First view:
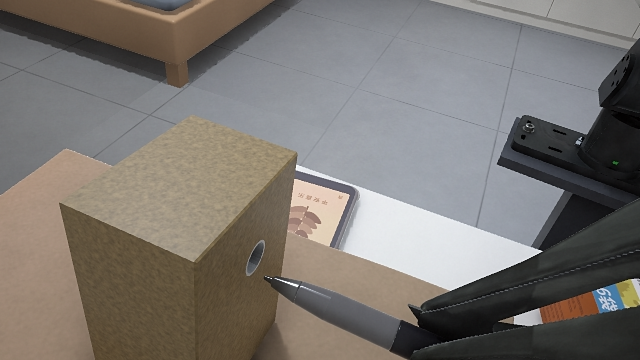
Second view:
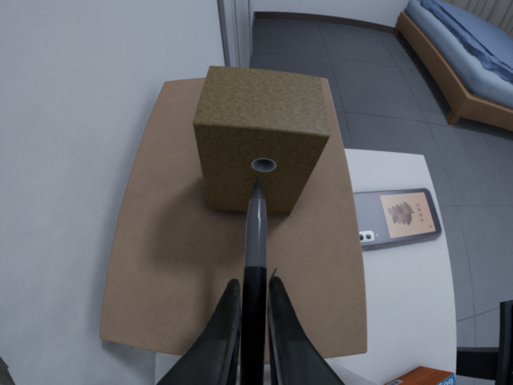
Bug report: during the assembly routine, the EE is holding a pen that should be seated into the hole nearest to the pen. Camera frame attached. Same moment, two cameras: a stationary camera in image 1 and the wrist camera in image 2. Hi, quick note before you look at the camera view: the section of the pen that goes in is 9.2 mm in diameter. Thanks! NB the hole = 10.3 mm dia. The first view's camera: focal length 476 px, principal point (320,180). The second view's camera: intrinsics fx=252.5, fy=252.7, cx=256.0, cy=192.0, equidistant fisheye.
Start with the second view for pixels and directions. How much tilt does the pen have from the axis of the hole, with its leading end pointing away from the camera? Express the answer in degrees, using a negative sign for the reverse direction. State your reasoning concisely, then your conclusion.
If it were straight, the pen would be seen about 59° from end-on
It's seen about 62° from end-on
Its back end leans 62 - 59 = 3° farther from the camera, so its leading end points closer to the camera
Answer: -3
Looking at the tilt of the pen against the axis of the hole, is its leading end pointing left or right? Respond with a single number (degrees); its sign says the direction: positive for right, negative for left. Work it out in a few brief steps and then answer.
Leading end at (258,177)
50 mm back along its center line: (254,284)
If it were straight, that would be at (252,284)
The difference has a component of 2.8 px right
At about 2.44 px/mm, that's 2.8 / 2.44 = 1.1 mm
Its back end leans asin(1.1 / 50) = 1° that way, so its leading end points left
Answer: -1
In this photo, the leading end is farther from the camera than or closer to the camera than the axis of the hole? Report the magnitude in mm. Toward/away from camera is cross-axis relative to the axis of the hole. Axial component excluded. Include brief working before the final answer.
The second view: leading end at (258,177), hole at (263,165)
The first view: leading end at (263,276), hole at (255,257)
Let g be the gap along the axis, d the offset away from the second view's camera, and s the offset to the right in the second view
s ≈ -2.4 mm
In the second view it looks 5.8 mm out along the axis: 0.84 g + 0.55 d + 0.01 s = 5.8
In the first view it looks 4.4 mm across the axis (down is positive): 0.6 d - 0.8 s = 4.4
Solving: g = 4.2 mm, d = 4.1 mm
Answer: Farther, 4.1 mm
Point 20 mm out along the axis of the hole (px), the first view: (314,282)
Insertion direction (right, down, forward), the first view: [-0.91, -0.33, 0.24]
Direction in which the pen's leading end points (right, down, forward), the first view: [-0.91, -0.36, 0.19]
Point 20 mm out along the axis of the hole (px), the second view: (262,203)
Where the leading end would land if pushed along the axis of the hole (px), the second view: (258,169)
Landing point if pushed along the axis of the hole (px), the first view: (251,271)
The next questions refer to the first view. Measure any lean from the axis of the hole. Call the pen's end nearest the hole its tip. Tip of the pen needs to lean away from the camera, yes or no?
Yes
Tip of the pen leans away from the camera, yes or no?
No
